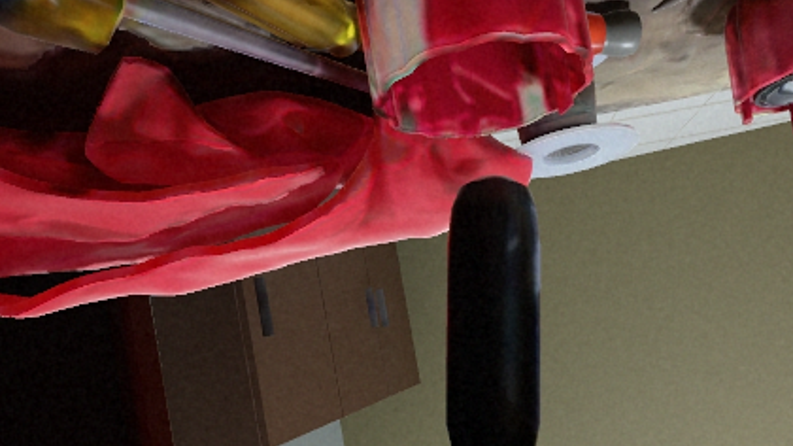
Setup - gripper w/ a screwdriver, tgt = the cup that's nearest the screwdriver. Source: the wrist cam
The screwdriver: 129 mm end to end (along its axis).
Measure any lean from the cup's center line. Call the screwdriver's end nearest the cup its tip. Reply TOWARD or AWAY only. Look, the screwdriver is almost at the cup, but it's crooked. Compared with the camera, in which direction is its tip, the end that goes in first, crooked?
AWAY
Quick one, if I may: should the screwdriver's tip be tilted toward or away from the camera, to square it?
Toward
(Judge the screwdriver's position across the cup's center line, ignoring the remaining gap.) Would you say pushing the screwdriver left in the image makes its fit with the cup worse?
Yes
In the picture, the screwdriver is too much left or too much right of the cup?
Too much left
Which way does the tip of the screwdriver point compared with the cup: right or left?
Right
